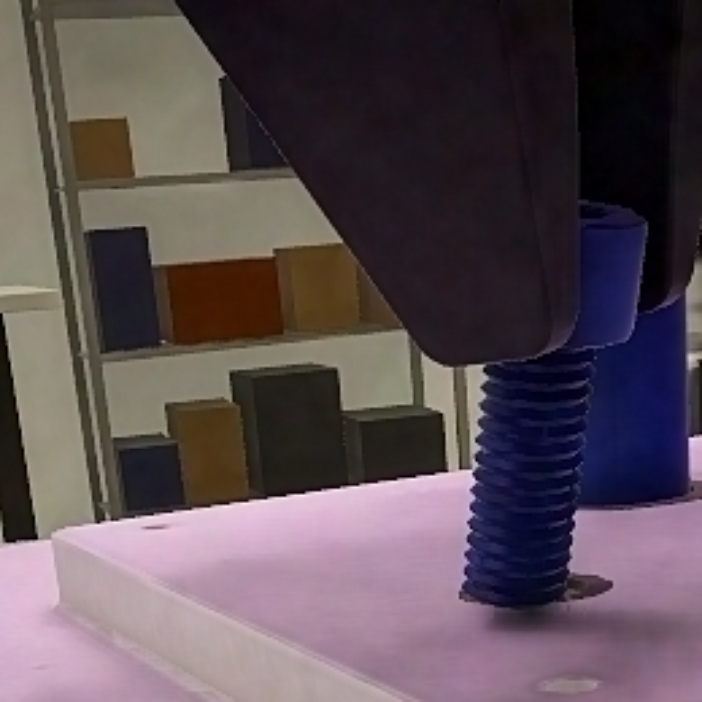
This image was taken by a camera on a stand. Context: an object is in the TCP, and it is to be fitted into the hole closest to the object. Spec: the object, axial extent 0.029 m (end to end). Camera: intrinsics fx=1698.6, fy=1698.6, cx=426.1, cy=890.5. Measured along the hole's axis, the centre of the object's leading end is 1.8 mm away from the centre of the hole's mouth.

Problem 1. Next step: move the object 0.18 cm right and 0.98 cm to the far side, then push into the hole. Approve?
Not yet. Tilt the object's top 9 deg left and 9 deg to the far side, pivoting on its bottom. Then make that move, and slide it straight in.
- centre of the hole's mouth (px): (535, 588)
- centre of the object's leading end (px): (513, 592)
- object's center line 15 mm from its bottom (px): (536, 401)
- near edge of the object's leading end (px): (513, 611)
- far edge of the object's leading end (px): (514, 574)
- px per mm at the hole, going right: 11.9
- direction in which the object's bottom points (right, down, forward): [-0.09, 0.86, 0.51]
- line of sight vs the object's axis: 70 deg
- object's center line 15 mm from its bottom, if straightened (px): (503, 395)
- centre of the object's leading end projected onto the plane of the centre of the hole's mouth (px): (515, 615)
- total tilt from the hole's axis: 13 deg
